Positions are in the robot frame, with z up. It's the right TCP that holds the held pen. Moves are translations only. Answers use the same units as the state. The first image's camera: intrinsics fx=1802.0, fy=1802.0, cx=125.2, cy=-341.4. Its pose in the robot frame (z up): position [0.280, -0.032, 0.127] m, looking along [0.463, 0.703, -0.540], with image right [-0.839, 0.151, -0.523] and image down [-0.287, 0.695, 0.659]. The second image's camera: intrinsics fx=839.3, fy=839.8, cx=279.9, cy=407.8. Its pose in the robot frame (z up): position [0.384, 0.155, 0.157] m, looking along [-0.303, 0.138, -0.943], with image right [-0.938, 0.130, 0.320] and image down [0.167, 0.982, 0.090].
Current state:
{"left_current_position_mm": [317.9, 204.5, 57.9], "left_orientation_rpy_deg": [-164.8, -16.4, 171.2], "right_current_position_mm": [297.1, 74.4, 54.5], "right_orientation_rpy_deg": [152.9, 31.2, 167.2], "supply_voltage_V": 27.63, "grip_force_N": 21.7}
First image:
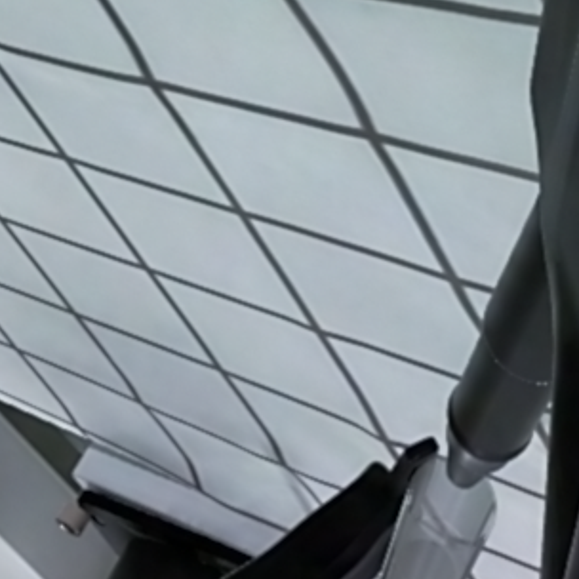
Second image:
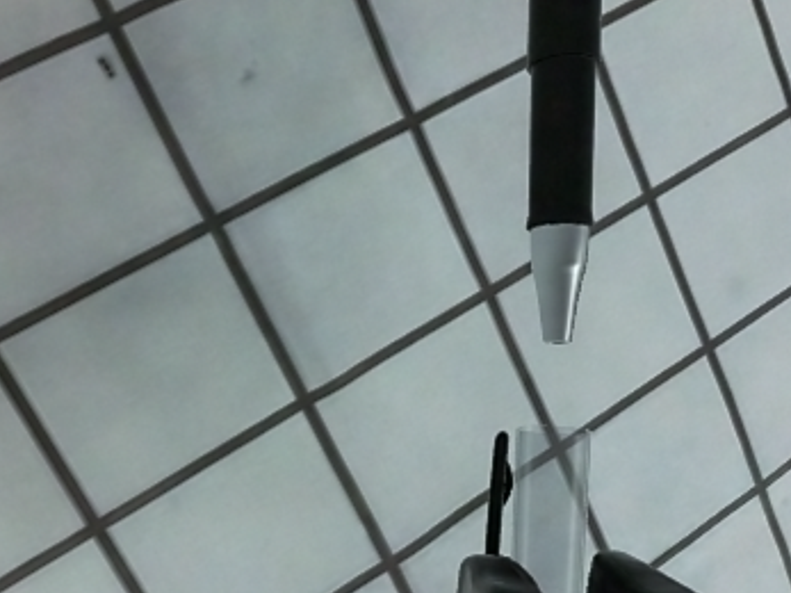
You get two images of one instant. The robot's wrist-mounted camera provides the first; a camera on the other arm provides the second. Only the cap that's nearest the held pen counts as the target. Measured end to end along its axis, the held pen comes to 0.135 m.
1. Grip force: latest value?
21.7 N
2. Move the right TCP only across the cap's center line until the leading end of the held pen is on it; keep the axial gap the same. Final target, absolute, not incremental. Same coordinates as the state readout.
[296.9, 74.4, 54.3]
